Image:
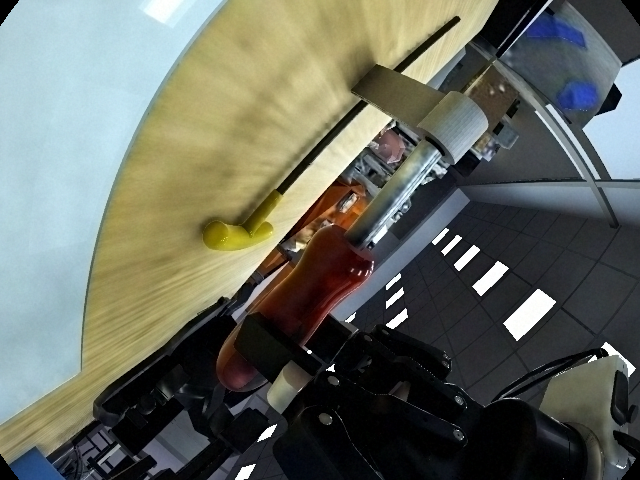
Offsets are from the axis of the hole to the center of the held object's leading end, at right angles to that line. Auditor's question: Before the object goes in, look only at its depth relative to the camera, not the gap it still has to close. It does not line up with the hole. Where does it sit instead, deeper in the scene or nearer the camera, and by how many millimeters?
Nearer the camera, 2.7 mm

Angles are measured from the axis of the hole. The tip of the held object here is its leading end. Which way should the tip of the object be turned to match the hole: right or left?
Right

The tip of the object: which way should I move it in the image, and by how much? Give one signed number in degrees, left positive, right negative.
-4°
